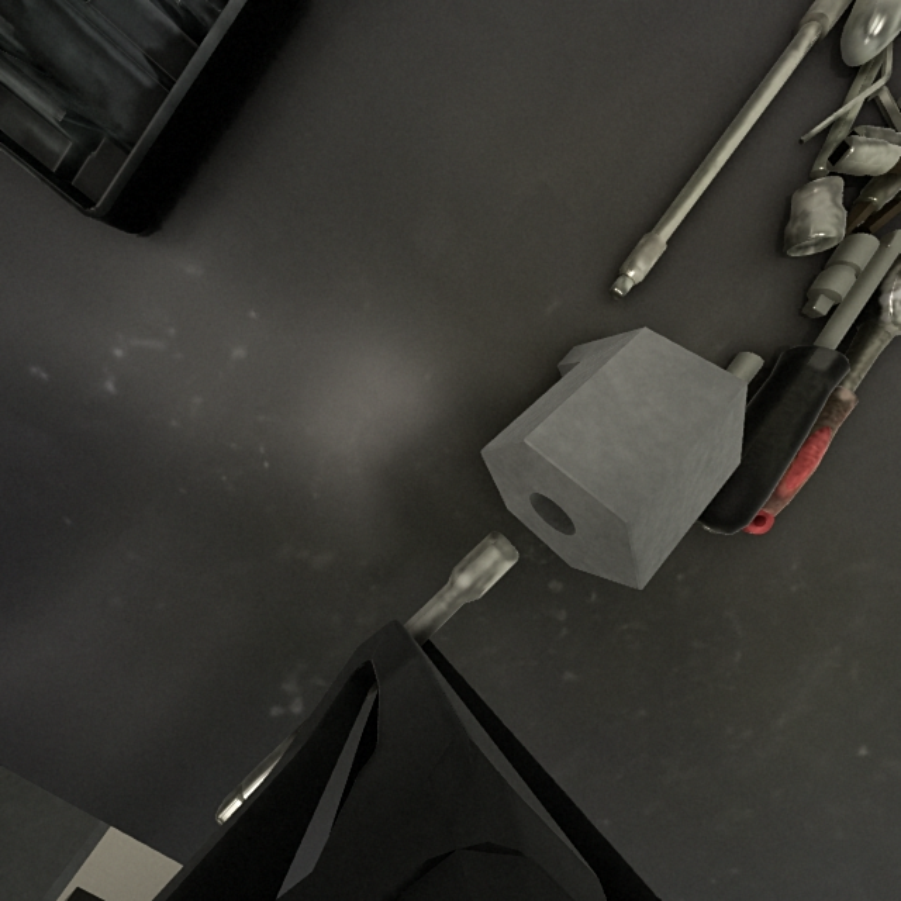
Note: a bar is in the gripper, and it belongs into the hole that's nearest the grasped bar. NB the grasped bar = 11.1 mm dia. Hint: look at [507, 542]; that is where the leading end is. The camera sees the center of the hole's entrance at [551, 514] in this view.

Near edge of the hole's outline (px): [559, 506]
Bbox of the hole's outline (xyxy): [529, 492, 575, 535]
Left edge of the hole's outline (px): [529, 494]
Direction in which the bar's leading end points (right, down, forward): [0.74, -0.63, 0.22]
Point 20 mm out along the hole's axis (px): [506, 561]
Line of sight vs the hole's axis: 68.6°
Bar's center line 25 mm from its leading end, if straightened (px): [447, 604]
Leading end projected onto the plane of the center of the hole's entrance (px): [539, 509]
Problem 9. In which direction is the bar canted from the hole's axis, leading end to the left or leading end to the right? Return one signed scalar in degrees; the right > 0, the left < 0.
1.4
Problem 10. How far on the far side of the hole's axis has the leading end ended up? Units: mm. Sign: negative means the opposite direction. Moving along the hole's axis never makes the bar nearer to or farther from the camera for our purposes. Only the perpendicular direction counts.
3.9
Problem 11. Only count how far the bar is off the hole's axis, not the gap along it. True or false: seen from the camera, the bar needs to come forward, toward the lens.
True
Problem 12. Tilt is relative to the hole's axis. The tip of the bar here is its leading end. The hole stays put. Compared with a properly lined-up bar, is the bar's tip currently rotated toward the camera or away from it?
The tip is rotated 3.7° toward the camera.
